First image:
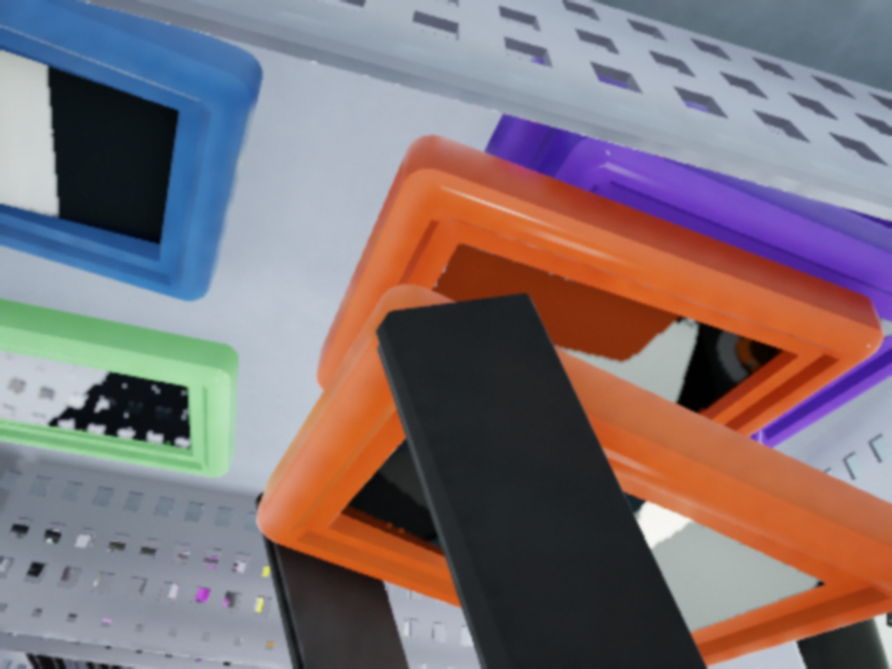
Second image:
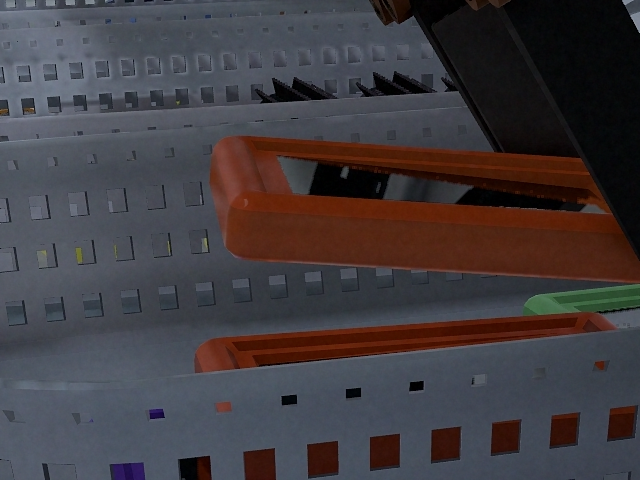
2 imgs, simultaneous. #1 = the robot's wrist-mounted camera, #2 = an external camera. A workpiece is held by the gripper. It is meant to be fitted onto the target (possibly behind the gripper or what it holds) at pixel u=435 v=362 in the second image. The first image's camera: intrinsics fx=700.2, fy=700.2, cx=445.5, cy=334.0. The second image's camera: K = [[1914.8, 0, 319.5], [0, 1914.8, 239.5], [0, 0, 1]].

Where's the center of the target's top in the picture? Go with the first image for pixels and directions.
[577, 375]
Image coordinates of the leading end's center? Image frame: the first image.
[569, 497]
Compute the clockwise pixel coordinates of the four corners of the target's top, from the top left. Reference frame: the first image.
[416, 181], [890, 349], [673, 491], [316, 396]
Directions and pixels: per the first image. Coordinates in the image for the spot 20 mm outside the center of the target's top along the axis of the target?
[582, 455]
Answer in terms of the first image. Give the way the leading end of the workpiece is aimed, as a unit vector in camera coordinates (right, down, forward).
[0.16, -0.73, 0.66]
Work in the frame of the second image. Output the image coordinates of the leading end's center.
[446, 235]
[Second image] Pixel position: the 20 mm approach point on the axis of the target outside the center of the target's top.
[434, 278]
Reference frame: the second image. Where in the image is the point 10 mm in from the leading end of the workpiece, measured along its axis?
[450, 192]
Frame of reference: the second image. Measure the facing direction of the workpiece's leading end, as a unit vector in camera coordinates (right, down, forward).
[-0.09, 0.97, 0.22]
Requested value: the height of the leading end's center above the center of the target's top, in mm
30
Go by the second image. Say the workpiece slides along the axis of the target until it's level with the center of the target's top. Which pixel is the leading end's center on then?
[447, 360]
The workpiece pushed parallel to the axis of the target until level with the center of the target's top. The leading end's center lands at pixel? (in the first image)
[563, 373]
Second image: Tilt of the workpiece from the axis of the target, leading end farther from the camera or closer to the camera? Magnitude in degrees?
1° closer
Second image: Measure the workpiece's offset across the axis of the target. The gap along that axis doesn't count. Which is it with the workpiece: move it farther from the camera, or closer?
Move it closer to the camera, 2 mm.
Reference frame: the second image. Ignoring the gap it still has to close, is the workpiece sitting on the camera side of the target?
No
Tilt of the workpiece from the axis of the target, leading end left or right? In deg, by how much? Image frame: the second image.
6° left
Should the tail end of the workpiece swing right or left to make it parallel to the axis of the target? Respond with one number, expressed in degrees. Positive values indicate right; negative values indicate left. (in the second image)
-6
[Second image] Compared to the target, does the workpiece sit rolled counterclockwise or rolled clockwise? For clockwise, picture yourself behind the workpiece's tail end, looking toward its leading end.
clockwise
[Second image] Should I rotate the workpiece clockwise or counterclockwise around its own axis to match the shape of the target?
counterclockwise
